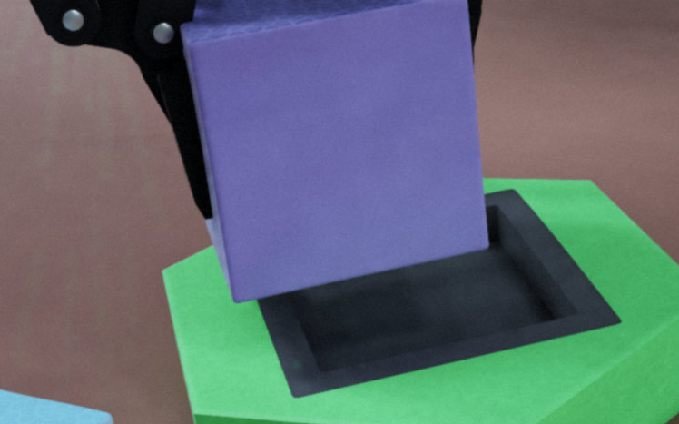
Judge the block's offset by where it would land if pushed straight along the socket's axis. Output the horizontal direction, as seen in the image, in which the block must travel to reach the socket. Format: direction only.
right
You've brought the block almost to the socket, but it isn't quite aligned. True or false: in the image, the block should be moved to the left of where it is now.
False
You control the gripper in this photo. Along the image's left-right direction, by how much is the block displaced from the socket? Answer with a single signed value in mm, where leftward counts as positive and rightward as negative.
+17.9 mm
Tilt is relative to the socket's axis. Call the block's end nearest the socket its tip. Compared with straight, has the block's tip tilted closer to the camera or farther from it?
Closer to the camera.
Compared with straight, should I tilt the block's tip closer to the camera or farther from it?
Farther from the camera.
